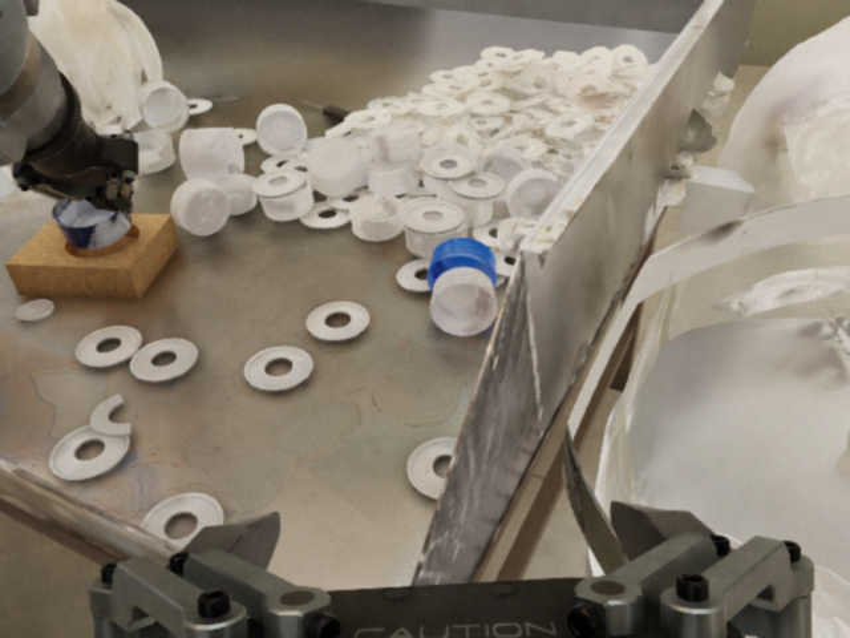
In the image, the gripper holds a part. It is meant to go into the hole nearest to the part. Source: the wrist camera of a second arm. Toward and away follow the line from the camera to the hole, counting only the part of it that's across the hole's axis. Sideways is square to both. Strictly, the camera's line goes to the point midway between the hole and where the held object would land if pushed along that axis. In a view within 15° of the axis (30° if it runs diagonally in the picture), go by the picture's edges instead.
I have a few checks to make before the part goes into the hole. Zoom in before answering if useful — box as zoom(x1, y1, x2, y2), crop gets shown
zoom(10, 150, 150, 290)
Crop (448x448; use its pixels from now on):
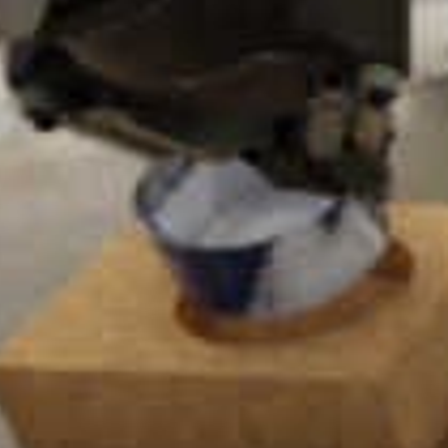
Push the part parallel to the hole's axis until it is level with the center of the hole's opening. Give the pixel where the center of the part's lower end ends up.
[295, 280]
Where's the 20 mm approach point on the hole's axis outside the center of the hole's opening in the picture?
[274, 224]
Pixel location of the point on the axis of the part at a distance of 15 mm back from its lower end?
[266, 212]
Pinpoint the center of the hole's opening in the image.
[296, 285]
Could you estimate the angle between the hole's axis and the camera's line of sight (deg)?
63
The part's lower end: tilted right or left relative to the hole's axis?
right
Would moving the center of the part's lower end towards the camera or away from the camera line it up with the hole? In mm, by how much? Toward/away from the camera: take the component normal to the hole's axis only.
Unclear from this view: somewhere between 10.0 mm towards and 2.0 mm away. A closer look or another angle would help.
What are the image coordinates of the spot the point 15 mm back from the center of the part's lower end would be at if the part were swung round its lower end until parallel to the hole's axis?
[269, 206]
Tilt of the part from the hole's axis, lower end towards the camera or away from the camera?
away
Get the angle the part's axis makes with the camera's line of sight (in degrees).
54
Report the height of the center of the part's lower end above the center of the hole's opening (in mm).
9.2
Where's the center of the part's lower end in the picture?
[285, 252]
